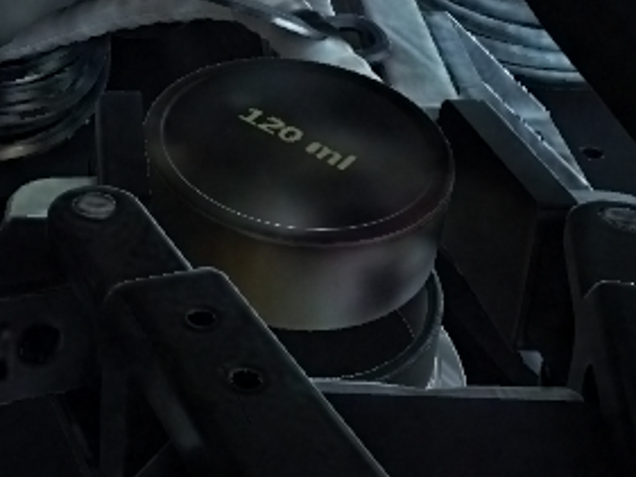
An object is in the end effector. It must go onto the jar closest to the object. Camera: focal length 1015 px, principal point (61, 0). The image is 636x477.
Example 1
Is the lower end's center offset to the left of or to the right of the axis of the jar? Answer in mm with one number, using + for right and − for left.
-3.9

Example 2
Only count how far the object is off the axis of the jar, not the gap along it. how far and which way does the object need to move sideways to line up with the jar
3.9 mm right

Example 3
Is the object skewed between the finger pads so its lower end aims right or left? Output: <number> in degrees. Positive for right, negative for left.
-1

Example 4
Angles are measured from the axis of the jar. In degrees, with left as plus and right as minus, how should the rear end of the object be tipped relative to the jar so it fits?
+5°

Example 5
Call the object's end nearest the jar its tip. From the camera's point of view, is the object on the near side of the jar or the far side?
The near side.

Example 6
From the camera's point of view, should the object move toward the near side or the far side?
Toward the far side.

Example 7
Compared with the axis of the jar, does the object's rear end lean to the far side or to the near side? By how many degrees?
far side, 1 degree

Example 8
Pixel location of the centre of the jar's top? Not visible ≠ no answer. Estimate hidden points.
(304, 278)

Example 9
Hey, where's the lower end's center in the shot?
(283, 219)

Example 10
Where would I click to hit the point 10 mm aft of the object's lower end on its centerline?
(291, 170)

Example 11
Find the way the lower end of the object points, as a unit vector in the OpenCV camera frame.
[-0.01, 0.88, 0.47]

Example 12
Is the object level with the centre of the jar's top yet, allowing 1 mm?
no

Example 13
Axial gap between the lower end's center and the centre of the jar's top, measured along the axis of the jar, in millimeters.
15.0 mm

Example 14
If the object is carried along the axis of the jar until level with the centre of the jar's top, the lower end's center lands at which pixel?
(280, 287)
